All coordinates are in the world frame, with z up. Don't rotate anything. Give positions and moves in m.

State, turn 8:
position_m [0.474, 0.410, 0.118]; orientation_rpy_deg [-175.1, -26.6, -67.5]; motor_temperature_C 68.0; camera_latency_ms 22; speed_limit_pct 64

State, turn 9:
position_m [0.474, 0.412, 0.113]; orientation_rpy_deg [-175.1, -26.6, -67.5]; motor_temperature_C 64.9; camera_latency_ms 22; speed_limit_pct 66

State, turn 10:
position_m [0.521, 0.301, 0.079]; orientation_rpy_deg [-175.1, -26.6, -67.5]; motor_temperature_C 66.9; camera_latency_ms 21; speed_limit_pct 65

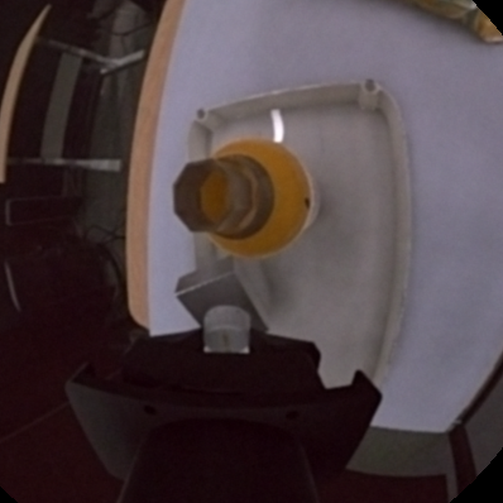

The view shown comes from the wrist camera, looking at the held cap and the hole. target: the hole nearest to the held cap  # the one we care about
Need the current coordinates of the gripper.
[0.521, 0.301, 0.079]
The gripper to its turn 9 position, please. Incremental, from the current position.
[-0.047, 0.111, 0.034]
